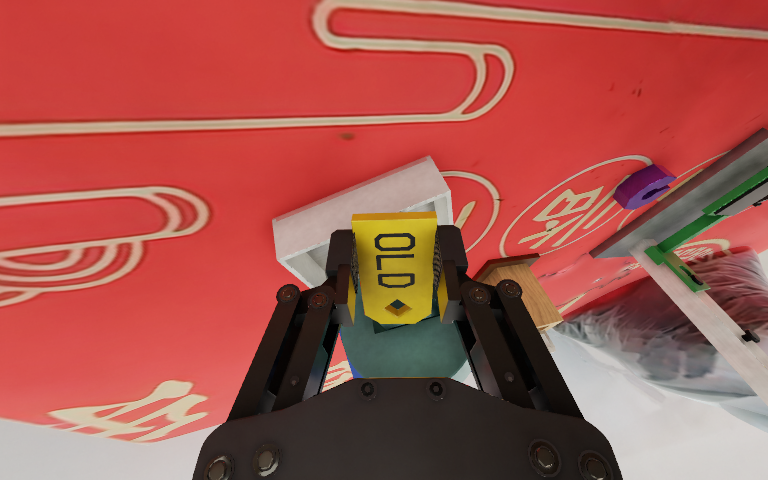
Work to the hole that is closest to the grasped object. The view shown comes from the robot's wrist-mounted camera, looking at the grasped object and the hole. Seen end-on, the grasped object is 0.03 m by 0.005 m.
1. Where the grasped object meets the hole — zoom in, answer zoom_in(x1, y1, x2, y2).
zoom_in(290, 190, 470, 370)
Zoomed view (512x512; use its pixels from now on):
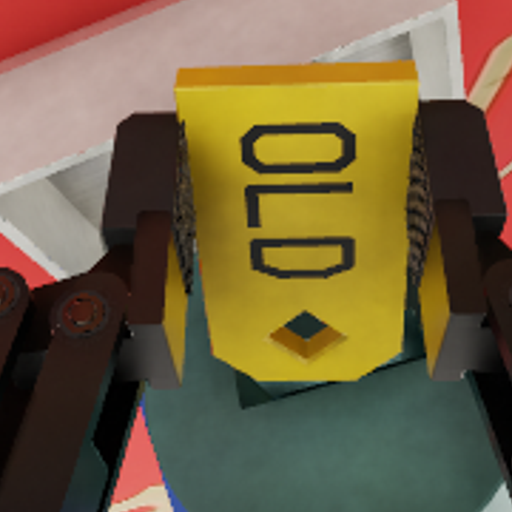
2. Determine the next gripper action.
Swing the grasped object's back end 11° to the left and 21° toward the bottom of the picture, pivoting on its leading end. Roll it 10° anticlockwise, as seen from its back end. Shift the grasped object 2 mm to the right and 4 mm toward the top of the picture. Then guide it straight in.
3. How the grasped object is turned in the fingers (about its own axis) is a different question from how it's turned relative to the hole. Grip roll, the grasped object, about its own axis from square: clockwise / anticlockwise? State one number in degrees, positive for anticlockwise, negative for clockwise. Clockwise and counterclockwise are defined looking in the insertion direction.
-1
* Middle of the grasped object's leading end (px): (307, 369)
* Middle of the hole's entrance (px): (327, 359)
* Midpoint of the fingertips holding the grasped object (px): (298, 137)
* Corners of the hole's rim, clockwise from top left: (231, 360), (413, 308), (428, 357), (240, 410)
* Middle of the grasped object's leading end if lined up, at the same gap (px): (317, 344)
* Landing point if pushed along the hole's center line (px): (318, 382)
